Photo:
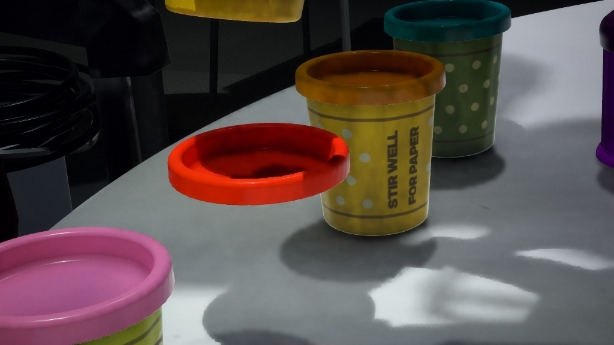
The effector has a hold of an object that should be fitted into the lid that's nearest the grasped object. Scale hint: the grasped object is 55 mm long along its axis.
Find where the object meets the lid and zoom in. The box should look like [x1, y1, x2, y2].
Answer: [120, 0, 460, 340]
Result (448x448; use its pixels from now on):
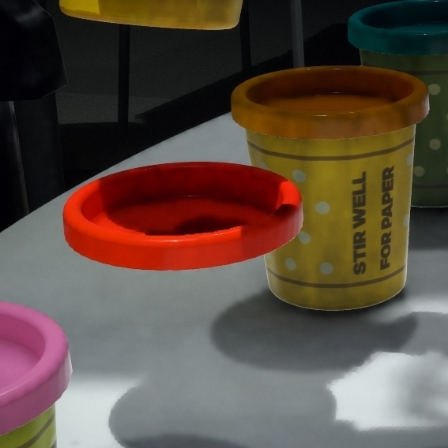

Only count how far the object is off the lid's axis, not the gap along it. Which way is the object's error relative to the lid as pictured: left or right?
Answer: Left

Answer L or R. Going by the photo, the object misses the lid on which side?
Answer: L

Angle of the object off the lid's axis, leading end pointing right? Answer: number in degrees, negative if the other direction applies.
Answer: -10

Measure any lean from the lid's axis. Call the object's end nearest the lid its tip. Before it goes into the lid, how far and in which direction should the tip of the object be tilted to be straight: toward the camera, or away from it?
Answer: 9° away from the camera

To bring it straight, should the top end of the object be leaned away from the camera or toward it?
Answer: Lean it 9 degrees toward the camera.

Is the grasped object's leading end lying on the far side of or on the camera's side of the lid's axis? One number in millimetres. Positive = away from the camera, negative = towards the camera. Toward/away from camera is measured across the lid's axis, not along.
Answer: 4.4

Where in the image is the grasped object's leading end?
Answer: (148, 22)

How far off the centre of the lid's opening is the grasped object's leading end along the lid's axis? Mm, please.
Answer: 37.8 mm

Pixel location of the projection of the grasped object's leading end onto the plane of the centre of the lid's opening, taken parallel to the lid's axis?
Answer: (162, 193)
